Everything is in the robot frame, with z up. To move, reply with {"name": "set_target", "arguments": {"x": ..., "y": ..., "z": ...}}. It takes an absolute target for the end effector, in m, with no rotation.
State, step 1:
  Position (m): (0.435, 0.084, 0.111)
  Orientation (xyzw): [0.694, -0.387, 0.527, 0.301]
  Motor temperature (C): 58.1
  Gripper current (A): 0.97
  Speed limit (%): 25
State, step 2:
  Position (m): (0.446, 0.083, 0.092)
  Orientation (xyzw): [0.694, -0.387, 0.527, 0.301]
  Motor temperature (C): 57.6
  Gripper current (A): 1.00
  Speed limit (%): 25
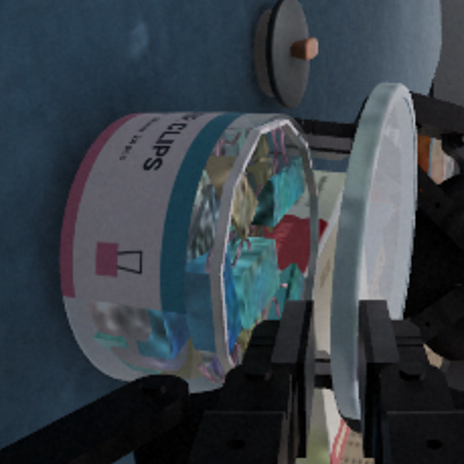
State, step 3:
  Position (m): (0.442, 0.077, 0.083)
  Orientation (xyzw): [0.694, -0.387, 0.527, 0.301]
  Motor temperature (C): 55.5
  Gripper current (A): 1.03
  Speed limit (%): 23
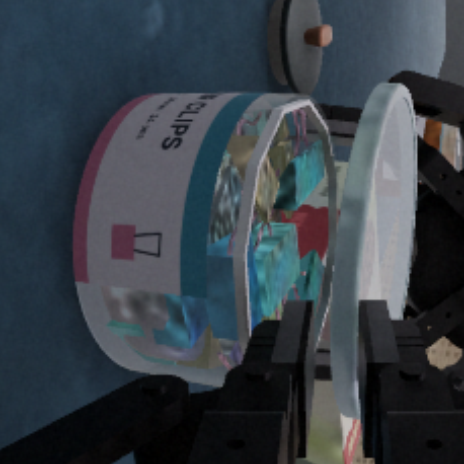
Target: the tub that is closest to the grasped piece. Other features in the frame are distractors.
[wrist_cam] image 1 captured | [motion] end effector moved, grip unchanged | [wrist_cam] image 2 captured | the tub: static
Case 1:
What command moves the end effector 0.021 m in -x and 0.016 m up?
{"name": "set_target", "arguments": {"x": 0.421, "y": 0.077, "z": 0.099}}
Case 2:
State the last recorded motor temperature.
55.5 C
